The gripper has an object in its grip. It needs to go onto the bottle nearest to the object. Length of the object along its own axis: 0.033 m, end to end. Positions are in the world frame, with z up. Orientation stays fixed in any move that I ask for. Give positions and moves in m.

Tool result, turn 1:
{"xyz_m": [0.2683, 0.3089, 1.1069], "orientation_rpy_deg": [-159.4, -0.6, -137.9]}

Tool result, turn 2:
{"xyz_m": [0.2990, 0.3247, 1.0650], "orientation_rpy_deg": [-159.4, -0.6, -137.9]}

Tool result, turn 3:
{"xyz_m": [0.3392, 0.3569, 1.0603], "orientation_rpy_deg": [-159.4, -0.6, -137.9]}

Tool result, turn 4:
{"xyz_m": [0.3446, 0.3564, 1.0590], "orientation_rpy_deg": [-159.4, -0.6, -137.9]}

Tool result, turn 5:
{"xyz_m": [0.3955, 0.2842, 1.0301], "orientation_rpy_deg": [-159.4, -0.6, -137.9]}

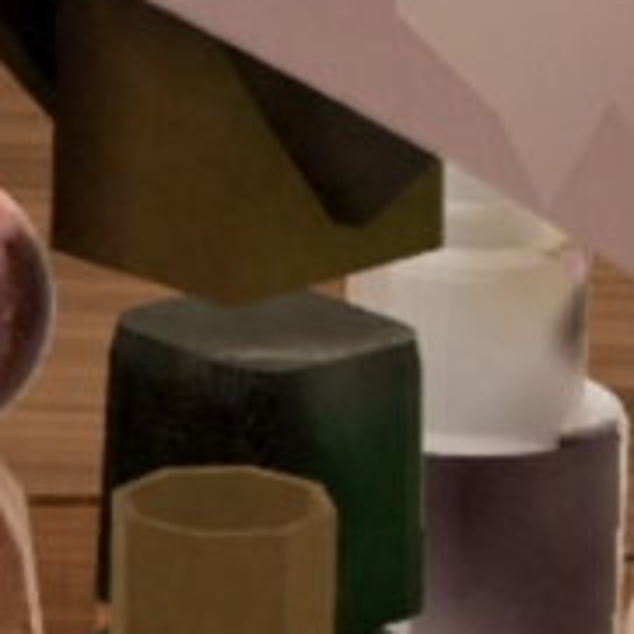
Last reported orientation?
[-159.4, -0.6, -137.9]
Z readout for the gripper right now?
1.0301
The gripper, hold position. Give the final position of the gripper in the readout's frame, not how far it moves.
[0.3955, 0.2842, 1.0301]
